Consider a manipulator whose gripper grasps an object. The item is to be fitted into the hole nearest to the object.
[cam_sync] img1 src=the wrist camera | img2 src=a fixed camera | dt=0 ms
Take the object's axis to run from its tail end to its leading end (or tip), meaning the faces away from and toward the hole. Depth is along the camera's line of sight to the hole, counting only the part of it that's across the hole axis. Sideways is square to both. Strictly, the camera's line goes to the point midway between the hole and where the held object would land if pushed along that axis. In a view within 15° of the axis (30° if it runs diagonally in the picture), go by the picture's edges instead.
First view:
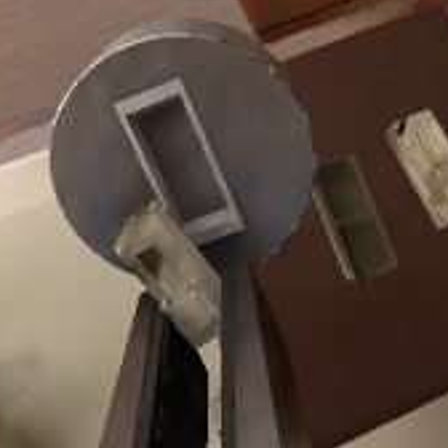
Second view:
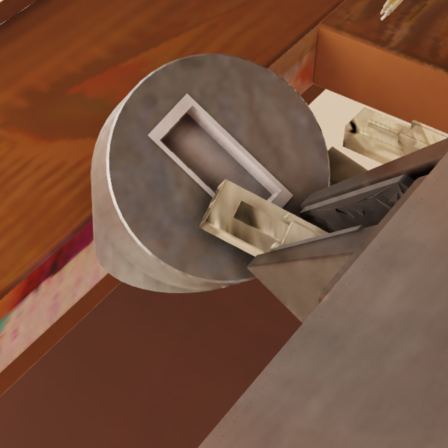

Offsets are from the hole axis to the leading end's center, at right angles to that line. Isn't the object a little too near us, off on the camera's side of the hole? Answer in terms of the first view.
No
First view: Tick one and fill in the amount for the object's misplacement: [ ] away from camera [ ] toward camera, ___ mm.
Away from camera, 18.5 mm
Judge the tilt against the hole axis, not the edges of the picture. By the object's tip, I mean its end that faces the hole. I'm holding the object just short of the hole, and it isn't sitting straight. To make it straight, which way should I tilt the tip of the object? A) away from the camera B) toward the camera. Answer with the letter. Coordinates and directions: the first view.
B
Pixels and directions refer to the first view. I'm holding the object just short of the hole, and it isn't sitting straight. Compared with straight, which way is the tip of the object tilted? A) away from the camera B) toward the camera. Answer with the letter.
A
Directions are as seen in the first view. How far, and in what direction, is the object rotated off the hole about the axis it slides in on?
15.6 degrees counterclockwise
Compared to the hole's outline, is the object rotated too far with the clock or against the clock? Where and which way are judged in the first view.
against
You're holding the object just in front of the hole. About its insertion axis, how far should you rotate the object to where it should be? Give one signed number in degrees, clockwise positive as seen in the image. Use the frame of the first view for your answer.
+15.6°
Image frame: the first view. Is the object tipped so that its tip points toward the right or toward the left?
Its tip points toward the right.
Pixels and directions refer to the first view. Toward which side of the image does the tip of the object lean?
Right
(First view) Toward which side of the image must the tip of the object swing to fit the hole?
Left
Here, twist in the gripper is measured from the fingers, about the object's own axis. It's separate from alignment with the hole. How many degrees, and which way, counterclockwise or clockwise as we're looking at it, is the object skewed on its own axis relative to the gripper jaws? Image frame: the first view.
16.1 degrees counterclockwise
